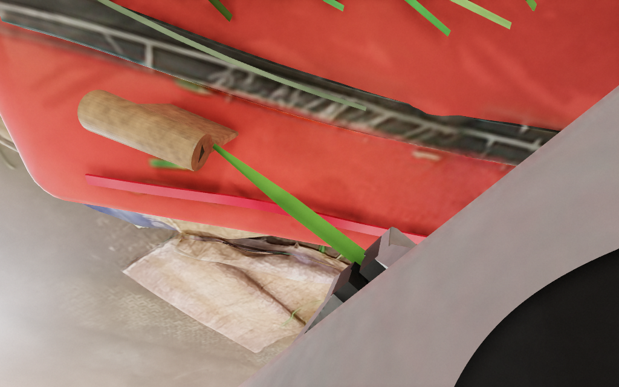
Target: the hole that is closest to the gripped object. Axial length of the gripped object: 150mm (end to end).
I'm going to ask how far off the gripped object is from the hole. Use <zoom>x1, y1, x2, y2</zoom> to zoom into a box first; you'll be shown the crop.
<zoom>180, 90, 280, 190</zoom>
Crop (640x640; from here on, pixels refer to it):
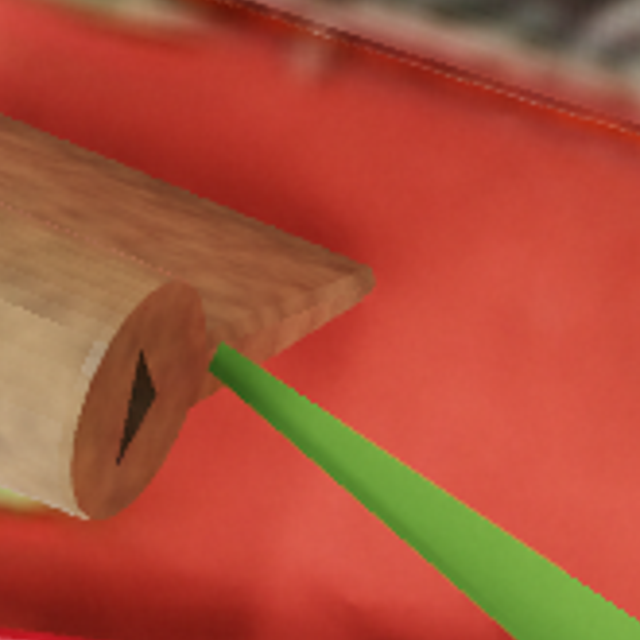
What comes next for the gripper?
Swing the gripped object's rear end 15° toward the top of the picture and 7° away from the viewer, pivoting on its leading end. Shift the gripped object 4.3 mm toward the bottom of the picture and 2.2 mm toward the viewer. Then push it straight in.
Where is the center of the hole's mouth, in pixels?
[142, 402]
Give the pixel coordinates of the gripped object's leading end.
[216, 354]
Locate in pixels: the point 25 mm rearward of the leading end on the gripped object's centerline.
[546, 605]
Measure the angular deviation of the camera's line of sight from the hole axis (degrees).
69°
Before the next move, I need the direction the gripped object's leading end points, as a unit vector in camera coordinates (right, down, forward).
[-0.80, -0.61, -0.01]
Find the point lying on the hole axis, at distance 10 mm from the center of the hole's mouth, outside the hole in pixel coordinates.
[308, 468]
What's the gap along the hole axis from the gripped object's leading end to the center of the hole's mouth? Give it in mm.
2.1 mm
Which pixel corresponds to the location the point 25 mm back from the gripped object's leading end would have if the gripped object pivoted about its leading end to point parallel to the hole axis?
[605, 513]
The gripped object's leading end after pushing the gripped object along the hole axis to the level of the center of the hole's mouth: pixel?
[182, 341]
